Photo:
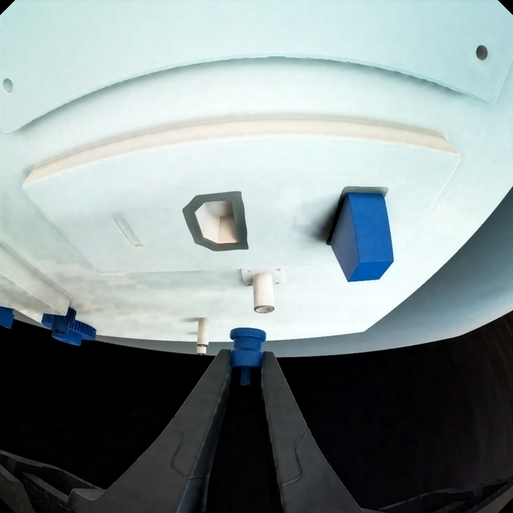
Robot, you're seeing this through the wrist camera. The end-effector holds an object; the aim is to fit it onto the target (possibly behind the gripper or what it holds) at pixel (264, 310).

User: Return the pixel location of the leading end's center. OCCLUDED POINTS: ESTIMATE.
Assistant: [248, 331]

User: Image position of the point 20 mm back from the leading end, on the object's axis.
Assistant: [245, 380]

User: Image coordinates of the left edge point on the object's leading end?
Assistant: [230, 330]

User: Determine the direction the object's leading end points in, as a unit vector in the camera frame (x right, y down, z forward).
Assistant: [0.05, -0.85, 0.53]

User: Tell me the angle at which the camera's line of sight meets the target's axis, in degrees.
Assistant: 71 degrees

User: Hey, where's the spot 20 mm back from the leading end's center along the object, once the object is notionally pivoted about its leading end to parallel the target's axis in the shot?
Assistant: [249, 380]

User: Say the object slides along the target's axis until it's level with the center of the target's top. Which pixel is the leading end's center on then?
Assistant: [247, 313]

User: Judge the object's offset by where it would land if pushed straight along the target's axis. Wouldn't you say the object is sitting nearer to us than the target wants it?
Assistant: No

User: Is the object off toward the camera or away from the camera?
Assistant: away from the camera

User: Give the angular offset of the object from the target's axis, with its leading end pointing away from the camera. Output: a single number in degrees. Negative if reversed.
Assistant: 0

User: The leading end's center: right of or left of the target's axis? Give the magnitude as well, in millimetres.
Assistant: Left, 6.7 mm

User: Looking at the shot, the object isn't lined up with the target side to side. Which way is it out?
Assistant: Left
